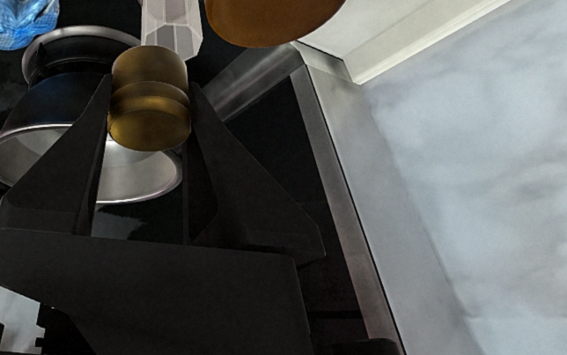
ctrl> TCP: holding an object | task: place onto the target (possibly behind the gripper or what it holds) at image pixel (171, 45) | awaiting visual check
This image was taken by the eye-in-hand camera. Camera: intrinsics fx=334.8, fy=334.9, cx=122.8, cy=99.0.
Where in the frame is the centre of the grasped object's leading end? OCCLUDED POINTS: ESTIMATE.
[149, 71]
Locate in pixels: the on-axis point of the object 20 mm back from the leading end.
[148, 106]
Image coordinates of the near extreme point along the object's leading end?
[147, 43]
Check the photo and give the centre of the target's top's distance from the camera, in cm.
15.7 cm
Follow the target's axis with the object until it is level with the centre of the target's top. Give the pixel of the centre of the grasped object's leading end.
[148, 54]
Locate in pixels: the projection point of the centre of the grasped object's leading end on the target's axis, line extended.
[172, 62]
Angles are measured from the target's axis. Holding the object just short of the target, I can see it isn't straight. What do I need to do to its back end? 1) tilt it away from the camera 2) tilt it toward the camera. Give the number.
1
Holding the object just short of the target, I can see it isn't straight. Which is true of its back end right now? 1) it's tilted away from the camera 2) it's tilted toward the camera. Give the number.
2
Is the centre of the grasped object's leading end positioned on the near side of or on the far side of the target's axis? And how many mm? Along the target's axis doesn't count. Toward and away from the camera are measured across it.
far side, 5.8 mm
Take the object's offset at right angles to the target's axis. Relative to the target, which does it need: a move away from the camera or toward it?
toward
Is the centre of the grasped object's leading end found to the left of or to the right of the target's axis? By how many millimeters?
left, 10.5 mm
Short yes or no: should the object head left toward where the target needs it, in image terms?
No
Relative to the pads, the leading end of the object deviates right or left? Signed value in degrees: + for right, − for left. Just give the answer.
-1
